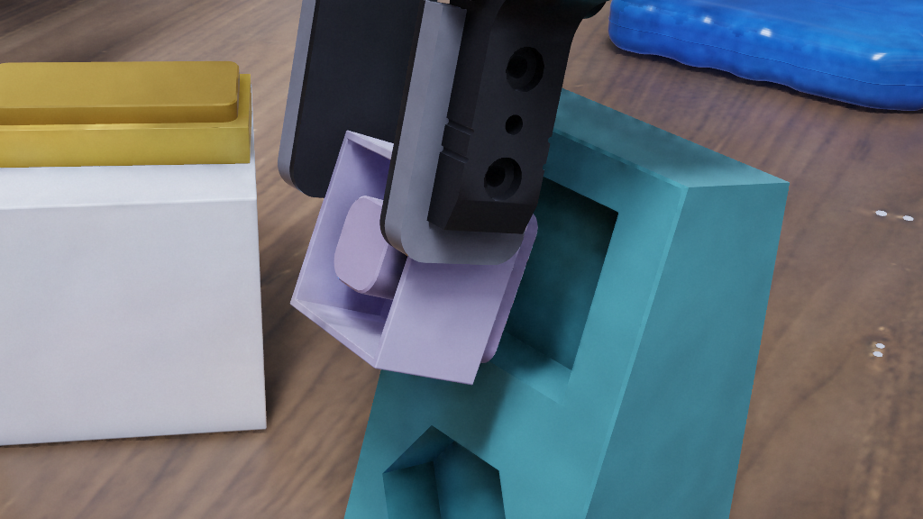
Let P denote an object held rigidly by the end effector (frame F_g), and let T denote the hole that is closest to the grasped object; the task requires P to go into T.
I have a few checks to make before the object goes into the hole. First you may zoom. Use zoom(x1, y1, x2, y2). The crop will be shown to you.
zoom(260, 39, 740, 519)
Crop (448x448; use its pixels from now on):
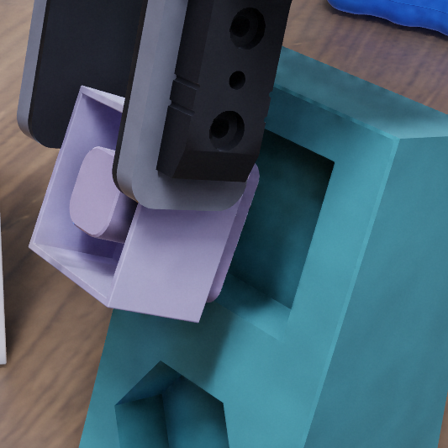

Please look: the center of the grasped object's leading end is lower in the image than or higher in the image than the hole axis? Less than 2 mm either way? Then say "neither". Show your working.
Leading end at (201, 215), hole at (236, 215)
Gap along the axis ≈ 7.3 mm
Pushed straight in, it lands at (226, 213)
Its miss has a component of 3.4 px toward the top of the picture
Scale that way ≈ 5.3 px/mm
Offset = 3.4 / 5.3 = 0.6 mm
So: neither

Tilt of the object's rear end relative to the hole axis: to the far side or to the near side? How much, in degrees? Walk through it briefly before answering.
If it were straight, the object would be seen about 43° from end-on
It's seen about 54° from end-on
Its rear end leans 54 - 43 = 11° to the far side, so its leading end points to the near side
So: far side, 11°

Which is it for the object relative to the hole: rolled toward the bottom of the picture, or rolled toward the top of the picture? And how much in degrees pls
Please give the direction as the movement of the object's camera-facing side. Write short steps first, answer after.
Across its leading end, its midline runs from (178, 283) to (224, 147)
Matched to the hole, that would run from (175, 280) to (227, 149)
So it's rolled about 5° toward the top of the picture
So: up, 5°

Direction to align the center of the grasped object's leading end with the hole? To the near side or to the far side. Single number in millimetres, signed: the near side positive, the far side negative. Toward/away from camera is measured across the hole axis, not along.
2.4

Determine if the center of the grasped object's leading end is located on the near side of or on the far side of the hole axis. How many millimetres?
far side, 2.4 mm

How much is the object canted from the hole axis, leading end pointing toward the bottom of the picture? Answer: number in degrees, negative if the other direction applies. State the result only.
16

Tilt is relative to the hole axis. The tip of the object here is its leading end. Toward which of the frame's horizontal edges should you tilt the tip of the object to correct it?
Toward the top edge

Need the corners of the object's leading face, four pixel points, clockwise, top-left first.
(186, 130), (265, 166), (216, 308), (143, 259)

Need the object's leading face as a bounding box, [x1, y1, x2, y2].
[143, 130, 265, 308]

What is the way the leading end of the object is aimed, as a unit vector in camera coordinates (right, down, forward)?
[0.79, 0.19, 0.58]

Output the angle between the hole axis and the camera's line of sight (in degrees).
41°
